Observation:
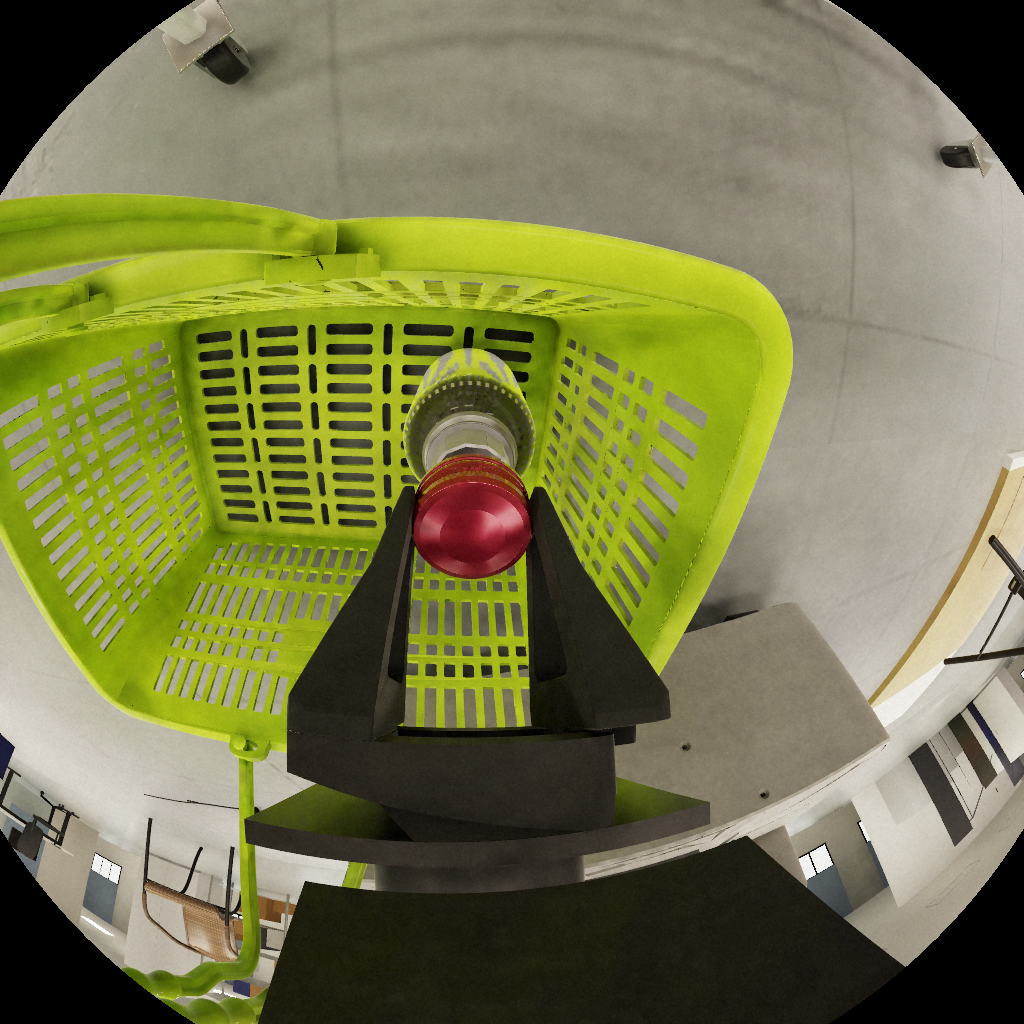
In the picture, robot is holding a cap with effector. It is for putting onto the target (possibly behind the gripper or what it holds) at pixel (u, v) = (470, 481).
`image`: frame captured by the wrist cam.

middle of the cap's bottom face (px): x=471, y=503
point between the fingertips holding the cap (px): x=473, y=494
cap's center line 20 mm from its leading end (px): x=472, y=537
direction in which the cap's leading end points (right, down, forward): [-0.11, -0.54, 0.84]
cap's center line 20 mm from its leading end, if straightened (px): x=472, y=537
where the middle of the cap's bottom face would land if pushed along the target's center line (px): x=469, y=471
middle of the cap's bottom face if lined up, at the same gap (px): x=472, y=514

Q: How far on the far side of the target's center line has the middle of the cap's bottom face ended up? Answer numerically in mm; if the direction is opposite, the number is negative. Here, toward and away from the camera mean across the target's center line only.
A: -5

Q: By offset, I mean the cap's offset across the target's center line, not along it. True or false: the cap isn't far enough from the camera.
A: True

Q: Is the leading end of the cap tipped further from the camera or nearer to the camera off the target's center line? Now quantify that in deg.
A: 0°
